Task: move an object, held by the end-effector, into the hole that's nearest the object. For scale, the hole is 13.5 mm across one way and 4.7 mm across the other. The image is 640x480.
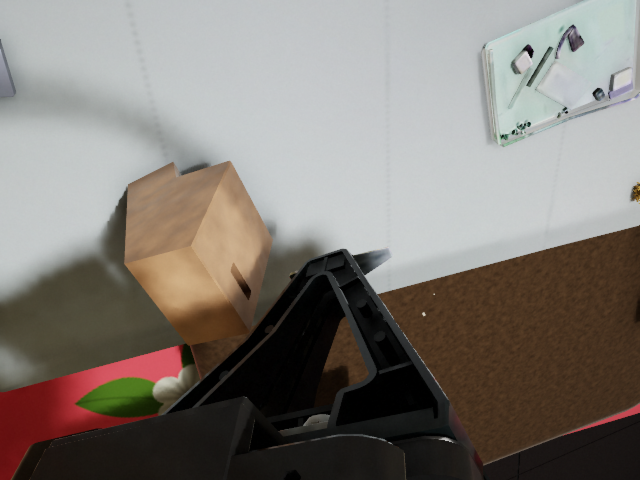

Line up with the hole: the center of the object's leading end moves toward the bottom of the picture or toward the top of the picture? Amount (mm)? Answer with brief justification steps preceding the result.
Leading end at (295,285), hole at (241,281)
Gap along the axis ≈ 18.1 mm
Pushed straight in, it lands at (244,296)
Its miss has a component of 15.7 px toward the bottom of the picture
Scale that way ≈ 3.09 px/mm
Offset = 15.7 / 3.09 = 5.1 mm
Answer: up, 5.1 mm
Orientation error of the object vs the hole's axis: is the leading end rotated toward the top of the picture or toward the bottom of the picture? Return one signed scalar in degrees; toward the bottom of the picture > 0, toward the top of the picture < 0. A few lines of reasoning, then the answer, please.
Leading end at (295,285)
30 mm back along its center line: (385,254)
If it were straight, that would be at (388,264)
The difference has a component of 9.5 px toward the top of the picture
At about 3.38 px/mm, that's 9.5 / 3.38 = 2.8 mm
Its rear end leans asin(2.8 / 30) = 5° that way, so its leading end points toward the bottom of the picture
Answer: 5
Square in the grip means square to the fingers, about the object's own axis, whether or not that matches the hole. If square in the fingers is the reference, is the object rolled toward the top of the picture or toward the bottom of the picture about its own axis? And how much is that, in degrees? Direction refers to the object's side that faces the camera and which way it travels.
down, 1°
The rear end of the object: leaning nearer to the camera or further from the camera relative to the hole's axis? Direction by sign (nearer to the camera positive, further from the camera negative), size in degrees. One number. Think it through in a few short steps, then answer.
If it were straight, the object would be seen about 70° from end-on
It's seen about 70° from end-on
Its rear end leans 70 - 70 = 0°
Answer: 0
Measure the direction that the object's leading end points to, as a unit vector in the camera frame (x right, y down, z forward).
[-0.91, 0.32, 0.27]
